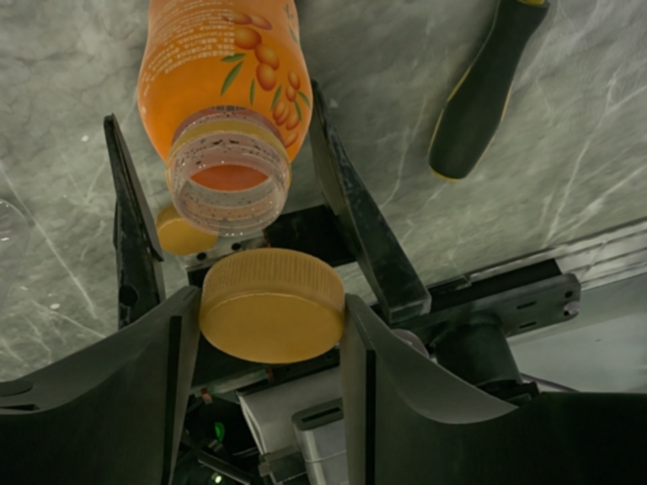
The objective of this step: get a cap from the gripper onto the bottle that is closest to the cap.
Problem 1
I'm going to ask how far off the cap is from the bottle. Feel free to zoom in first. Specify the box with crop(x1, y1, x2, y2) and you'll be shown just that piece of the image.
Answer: crop(90, 130, 390, 430)
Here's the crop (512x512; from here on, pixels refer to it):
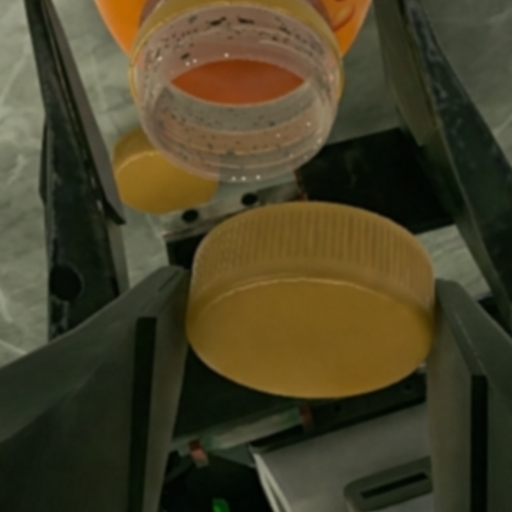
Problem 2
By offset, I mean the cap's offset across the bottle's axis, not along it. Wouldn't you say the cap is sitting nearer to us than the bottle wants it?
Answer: No
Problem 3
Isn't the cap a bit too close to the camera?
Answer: No
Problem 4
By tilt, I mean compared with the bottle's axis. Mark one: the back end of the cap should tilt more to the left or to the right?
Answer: right
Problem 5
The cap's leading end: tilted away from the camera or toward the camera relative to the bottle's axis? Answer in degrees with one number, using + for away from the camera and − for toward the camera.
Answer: 1
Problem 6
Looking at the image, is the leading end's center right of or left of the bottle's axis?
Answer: right
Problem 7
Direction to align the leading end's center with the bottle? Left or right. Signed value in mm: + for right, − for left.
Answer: -11.5
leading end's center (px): (315, 277)
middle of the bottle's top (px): (240, 123)
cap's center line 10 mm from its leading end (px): (311, 328)
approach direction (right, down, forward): [-0.14, -0.77, 0.62]
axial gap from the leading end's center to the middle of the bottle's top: 31.3 mm
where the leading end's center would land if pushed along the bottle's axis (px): (302, 141)
